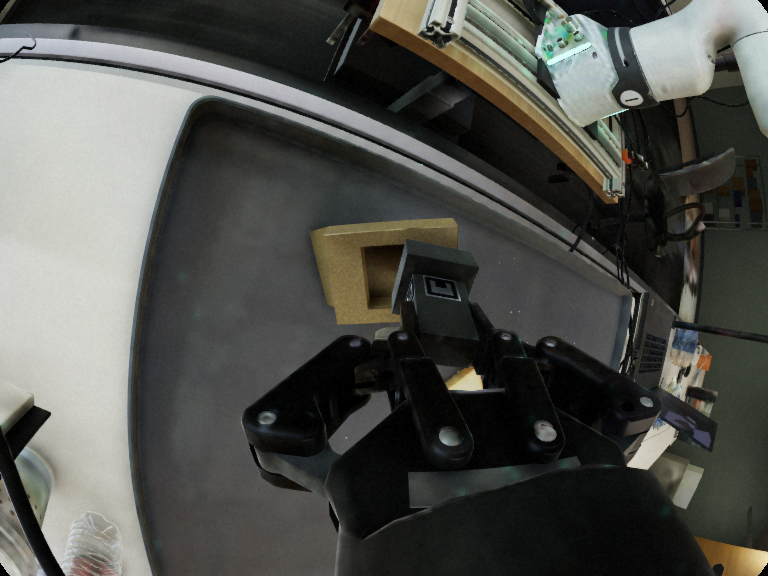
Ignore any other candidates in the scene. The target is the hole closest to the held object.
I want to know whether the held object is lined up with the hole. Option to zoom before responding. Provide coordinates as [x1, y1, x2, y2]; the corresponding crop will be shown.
[320, 210, 530, 420]
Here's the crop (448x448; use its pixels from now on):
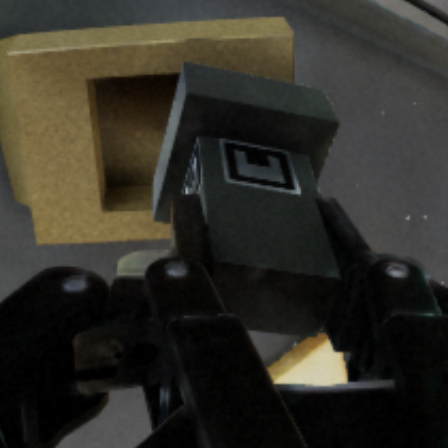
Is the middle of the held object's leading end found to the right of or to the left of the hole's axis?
right
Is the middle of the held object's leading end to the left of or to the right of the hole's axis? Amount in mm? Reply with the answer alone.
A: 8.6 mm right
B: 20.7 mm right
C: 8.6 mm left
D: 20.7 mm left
B
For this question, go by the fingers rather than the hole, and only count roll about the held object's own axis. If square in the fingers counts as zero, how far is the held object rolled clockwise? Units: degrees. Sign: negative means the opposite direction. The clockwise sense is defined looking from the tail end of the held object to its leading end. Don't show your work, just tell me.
10
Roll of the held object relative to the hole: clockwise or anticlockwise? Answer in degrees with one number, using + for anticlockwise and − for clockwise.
-16
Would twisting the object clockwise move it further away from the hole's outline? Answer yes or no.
Yes
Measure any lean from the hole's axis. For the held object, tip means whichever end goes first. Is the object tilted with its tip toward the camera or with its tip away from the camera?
It's tilted 8° with its tip toward the camera.
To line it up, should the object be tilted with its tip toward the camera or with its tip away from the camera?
Tilt it 8° with its tip away from the camera.
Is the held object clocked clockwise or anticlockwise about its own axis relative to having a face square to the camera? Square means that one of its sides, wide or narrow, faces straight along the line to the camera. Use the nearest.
clockwise
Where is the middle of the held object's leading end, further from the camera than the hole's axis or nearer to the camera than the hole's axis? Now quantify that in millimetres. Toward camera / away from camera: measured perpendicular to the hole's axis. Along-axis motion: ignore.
2.6 mm nearer
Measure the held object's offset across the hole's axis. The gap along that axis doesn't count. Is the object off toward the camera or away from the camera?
toward the camera
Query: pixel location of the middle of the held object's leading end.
(236, 137)
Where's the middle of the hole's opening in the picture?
(167, 144)
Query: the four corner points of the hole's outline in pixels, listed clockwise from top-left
(85, 78), (239, 69), (242, 205), (101, 212)
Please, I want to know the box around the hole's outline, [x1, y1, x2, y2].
[85, 69, 242, 212]
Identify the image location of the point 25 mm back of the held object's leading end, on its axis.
(246, 187)
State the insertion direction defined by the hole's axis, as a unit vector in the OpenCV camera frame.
[0.04, -0.43, 0.90]
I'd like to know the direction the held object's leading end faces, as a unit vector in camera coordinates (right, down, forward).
[0.02, -0.56, 0.83]
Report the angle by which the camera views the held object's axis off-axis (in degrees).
32
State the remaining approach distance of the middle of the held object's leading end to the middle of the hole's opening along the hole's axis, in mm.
6.6 mm
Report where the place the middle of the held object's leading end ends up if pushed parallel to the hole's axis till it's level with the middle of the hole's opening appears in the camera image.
(234, 128)
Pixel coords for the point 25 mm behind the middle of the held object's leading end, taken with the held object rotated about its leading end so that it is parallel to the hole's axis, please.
(245, 176)
